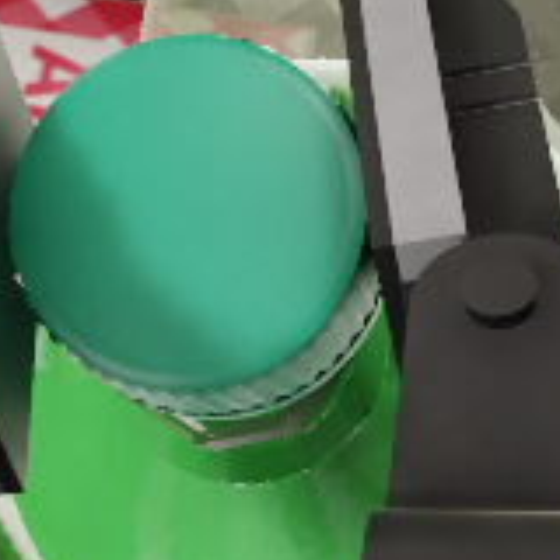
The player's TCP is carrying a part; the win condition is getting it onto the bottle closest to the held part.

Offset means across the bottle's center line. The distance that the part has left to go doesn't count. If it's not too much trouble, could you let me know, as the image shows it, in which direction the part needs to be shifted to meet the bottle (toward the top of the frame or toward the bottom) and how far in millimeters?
Toward the bottom of the frame, 3.5 mm

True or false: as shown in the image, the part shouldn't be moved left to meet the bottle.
False
